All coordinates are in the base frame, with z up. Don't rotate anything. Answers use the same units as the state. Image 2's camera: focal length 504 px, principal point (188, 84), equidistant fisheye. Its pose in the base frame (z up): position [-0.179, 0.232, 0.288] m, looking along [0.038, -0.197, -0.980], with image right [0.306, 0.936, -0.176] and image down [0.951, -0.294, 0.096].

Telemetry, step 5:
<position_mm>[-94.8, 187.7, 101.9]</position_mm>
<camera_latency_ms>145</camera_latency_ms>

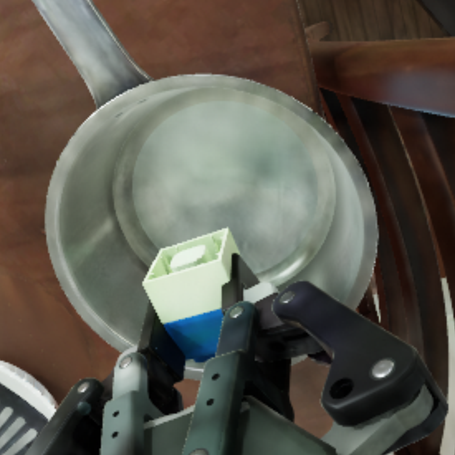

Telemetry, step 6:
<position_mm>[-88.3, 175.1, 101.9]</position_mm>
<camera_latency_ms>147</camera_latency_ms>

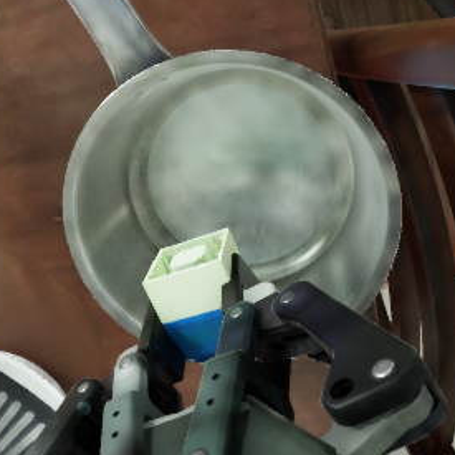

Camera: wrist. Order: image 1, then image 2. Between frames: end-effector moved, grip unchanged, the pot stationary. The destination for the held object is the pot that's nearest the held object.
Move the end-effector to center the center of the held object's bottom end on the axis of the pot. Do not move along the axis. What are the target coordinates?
[-105.2, 186.3, 101.9]
